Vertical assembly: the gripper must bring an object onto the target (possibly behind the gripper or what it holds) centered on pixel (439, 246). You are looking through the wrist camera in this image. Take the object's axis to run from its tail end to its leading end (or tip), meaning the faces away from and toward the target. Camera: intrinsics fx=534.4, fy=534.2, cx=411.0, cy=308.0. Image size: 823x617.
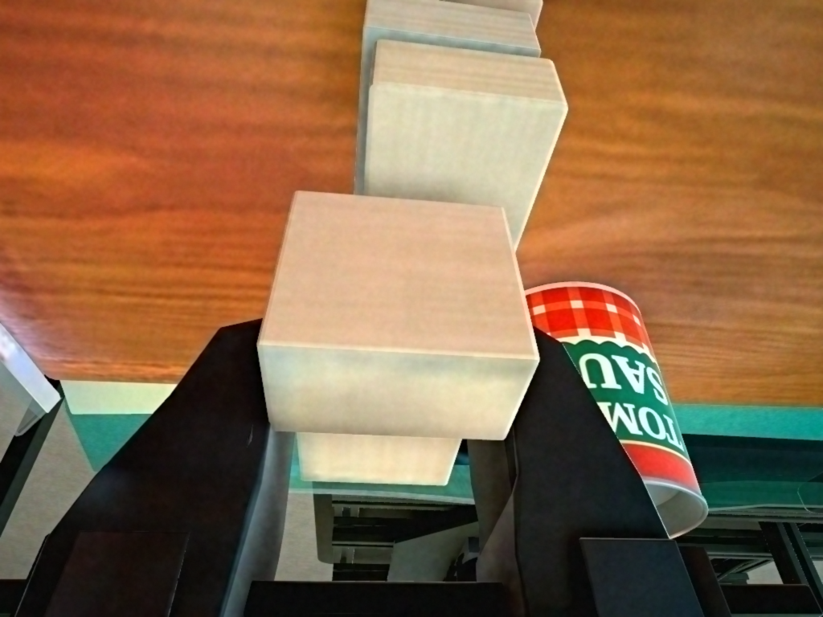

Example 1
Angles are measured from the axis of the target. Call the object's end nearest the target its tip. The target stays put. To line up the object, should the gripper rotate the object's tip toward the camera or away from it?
Rotate the tip 5° toward the camera.
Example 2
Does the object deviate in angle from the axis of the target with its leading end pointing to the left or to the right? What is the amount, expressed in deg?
Left, 1°
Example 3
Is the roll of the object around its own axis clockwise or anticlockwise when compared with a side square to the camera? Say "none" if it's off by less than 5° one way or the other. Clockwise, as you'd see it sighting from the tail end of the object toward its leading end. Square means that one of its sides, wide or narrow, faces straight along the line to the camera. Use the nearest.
none
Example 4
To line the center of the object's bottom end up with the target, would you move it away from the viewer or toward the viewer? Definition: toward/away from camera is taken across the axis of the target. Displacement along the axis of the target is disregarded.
Toward
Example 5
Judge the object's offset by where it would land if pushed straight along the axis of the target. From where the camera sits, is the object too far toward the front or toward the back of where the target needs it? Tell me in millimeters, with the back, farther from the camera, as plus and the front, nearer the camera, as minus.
+6.6 mm
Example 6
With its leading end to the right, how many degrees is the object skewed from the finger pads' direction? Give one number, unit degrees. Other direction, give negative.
0
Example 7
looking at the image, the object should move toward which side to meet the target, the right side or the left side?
the right side
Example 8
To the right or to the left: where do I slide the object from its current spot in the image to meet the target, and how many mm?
To the right, 10.0 mm
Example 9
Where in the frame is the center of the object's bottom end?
(386, 337)
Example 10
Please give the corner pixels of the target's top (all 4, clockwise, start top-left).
(367, 81), (574, 103), (483, 345), (353, 337)
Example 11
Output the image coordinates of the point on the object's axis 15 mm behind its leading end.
(384, 408)
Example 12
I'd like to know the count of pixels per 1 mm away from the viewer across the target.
3.8
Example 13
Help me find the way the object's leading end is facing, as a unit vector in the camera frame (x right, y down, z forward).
[-0.02, -0.72, 0.70]
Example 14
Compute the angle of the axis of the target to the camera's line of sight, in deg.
44°
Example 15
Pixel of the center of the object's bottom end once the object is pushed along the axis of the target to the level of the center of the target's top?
(388, 271)
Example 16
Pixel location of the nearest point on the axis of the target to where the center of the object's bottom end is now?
(443, 313)
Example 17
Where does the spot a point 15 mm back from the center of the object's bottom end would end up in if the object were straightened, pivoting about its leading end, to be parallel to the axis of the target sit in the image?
(383, 412)
